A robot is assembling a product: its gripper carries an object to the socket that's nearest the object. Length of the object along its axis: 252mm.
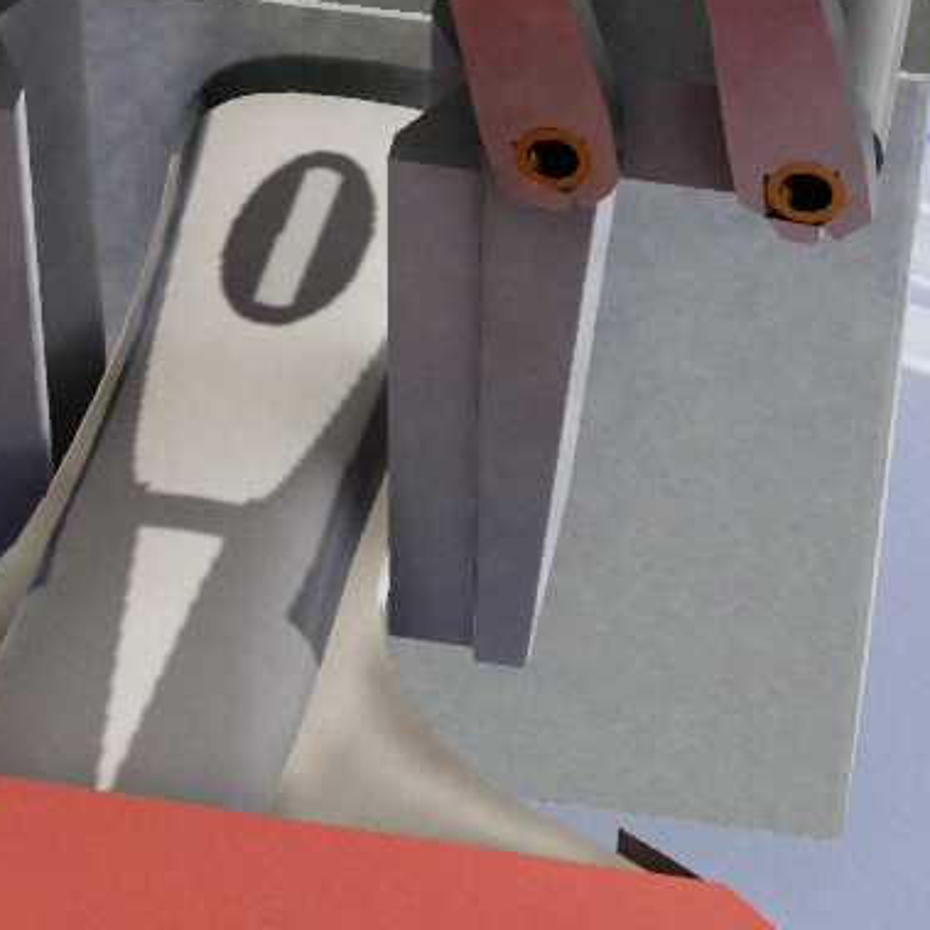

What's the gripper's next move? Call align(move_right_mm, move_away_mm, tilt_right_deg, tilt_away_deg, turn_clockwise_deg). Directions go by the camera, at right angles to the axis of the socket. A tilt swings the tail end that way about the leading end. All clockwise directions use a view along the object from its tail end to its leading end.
align(0.0, -3.2, 3, 7, 0)
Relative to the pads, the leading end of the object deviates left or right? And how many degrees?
0°
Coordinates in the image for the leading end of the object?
[350, 201]
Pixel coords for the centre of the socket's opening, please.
[362, 163]
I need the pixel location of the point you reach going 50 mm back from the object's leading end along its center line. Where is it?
[237, 491]
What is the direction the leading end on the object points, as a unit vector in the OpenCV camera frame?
[0.15, -0.53, 0.83]
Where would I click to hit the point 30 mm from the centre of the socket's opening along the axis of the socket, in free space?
[302, 363]
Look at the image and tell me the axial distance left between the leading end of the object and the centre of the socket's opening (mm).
2.2 mm
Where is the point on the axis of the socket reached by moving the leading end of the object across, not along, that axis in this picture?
[357, 177]
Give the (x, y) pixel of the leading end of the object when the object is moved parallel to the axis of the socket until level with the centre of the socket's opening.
[354, 187]
